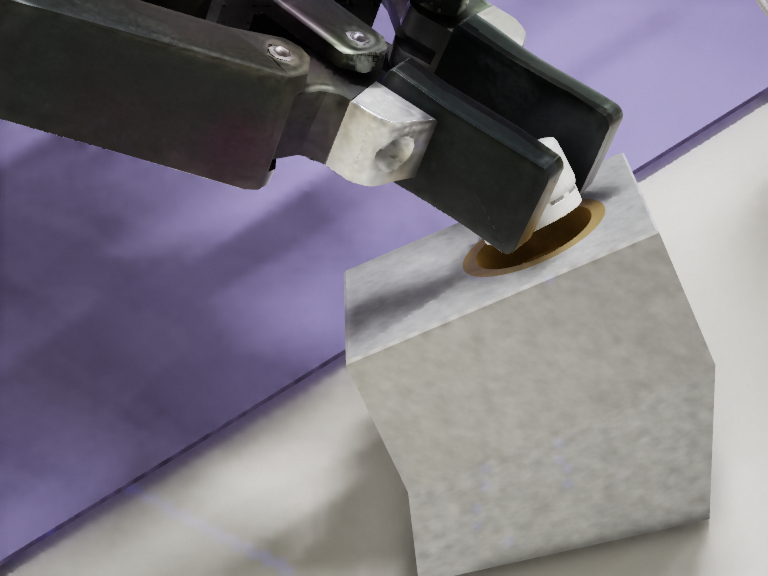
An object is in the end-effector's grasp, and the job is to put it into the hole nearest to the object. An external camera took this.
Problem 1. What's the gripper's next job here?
Tilt the object's tail end 9° toward the camera, pivoting on its leading end. Move the object 1.3 mm left and 1.2 mm toward the camera. Then slide it straight in.
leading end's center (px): [533, 221]
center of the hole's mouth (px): [533, 237]
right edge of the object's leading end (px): [582, 199]
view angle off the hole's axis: 71°
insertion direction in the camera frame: [0.41, 0.85, 0.32]
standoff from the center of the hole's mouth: 2.5 mm
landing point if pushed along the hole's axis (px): [538, 232]
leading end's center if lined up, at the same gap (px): [528, 226]
